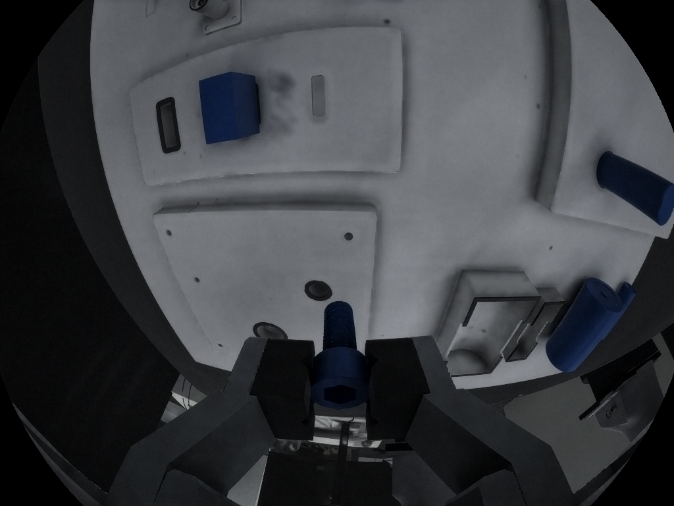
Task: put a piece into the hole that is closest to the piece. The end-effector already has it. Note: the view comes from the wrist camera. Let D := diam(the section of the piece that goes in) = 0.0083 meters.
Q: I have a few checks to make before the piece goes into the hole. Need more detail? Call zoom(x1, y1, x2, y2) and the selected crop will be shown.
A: zoom(190, 146, 550, 506)
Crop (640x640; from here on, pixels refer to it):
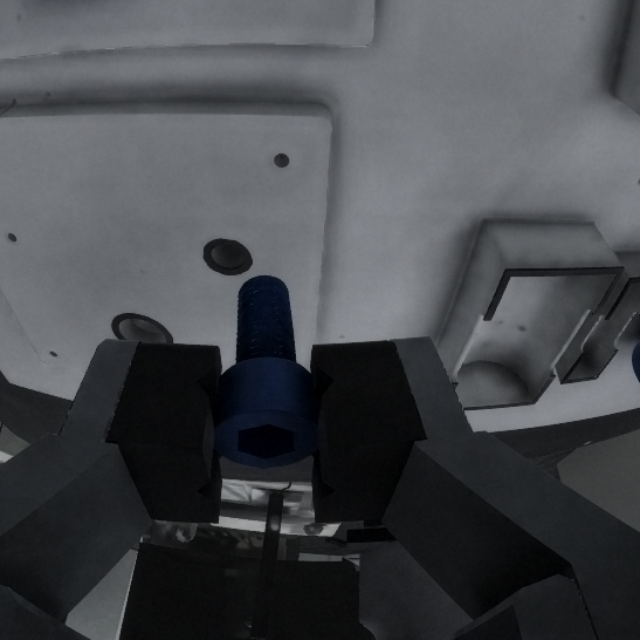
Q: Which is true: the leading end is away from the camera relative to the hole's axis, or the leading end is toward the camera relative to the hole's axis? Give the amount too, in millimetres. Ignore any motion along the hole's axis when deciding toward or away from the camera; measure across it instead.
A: toward, 25.2 mm
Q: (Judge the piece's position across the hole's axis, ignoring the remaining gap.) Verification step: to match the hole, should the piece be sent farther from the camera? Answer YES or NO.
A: YES
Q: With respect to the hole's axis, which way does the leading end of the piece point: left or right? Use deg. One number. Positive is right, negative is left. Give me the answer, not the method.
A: -5
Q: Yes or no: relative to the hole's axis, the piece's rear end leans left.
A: no
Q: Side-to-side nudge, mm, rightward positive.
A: -8.6 mm
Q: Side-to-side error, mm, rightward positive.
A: 8.6 mm
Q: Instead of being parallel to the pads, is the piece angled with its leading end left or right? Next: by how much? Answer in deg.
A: left, 1°
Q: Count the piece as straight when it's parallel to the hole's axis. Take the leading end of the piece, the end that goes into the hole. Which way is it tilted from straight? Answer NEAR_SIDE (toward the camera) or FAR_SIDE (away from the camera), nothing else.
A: FAR_SIDE
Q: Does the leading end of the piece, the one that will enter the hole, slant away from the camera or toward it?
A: away
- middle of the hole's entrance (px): [227, 257]
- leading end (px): [263, 293]
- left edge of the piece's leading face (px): [238, 289]
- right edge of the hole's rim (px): [244, 261]
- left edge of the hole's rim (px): [210, 253]
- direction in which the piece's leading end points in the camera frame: [-0.01, -0.40, 0.91]
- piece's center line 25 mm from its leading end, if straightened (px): [240, 431]
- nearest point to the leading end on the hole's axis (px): [198, 364]
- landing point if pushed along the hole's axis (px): [280, 184]
